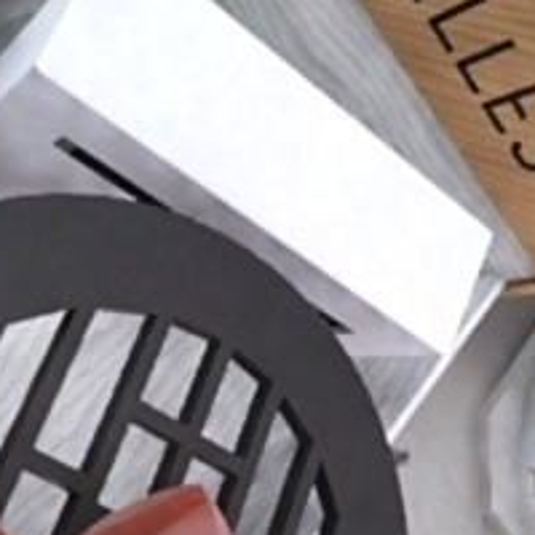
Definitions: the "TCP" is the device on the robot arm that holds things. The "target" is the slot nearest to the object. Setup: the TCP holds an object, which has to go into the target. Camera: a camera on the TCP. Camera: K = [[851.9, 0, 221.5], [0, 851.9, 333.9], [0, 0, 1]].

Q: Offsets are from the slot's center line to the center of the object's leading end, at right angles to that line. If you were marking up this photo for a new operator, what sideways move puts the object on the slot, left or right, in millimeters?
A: Left, 9.1 mm
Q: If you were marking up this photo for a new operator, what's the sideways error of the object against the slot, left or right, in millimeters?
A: Right, 9.1 mm
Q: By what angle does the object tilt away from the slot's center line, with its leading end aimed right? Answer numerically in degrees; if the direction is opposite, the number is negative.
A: -2
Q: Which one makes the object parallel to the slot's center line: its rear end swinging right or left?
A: left
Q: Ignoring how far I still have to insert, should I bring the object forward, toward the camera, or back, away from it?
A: I should bring it back.
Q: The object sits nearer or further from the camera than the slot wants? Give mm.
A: Nearer, 20.0 mm.
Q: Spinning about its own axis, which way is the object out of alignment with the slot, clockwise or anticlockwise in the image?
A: It's out clockwise.
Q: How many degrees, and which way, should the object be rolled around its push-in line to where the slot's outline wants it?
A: 4° counterclockwise.
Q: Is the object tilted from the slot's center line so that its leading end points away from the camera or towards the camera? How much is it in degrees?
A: away, 6°
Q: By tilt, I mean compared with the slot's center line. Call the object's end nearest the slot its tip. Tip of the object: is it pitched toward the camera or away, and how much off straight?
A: Away, 6°
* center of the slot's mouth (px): (215, 245)
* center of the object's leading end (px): (254, 259)
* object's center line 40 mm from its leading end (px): (186, 433)
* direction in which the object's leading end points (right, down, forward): [0.34, -0.87, 0.36]
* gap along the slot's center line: 6.8 mm
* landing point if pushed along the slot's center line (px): (266, 232)
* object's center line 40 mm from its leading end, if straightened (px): (176, 433)
